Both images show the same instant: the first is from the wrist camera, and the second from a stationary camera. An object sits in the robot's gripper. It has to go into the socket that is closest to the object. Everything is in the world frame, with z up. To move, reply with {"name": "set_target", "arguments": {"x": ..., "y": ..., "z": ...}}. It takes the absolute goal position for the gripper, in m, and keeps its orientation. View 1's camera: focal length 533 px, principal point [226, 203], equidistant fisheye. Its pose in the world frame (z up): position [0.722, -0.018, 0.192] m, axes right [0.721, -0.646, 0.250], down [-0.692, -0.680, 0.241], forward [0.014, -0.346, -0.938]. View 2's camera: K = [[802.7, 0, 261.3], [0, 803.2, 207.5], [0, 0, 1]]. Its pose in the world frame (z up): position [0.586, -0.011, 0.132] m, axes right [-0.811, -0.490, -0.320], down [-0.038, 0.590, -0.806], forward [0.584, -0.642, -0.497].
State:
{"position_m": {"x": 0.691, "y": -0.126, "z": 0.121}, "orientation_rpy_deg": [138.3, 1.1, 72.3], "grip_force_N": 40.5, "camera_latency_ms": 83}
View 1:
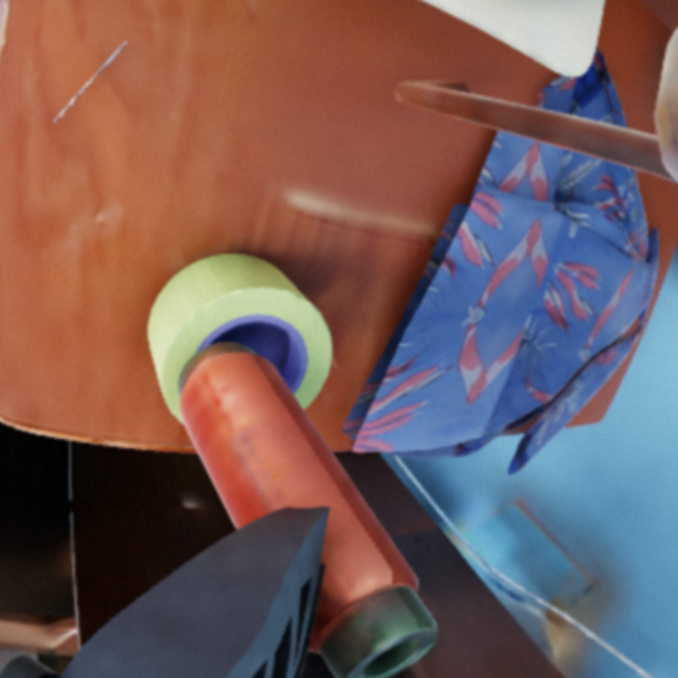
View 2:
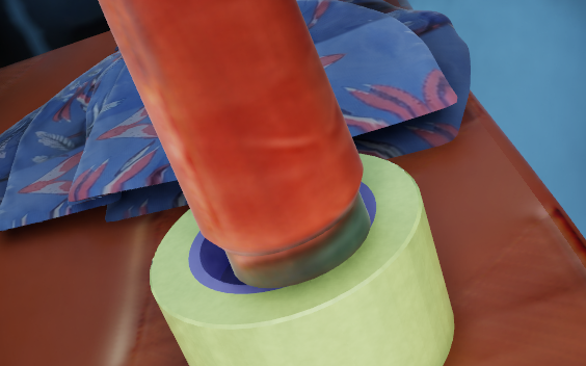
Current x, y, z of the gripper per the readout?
{"x": 0.691, "y": -0.126, "z": 0.121}
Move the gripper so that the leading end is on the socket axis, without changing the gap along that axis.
{"name": "set_target", "arguments": {"x": 0.700, "y": -0.132, "z": 0.121}}
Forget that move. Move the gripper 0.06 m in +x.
{"name": "set_target", "arguments": {"x": 0.751, "y": -0.126, "z": 0.121}}
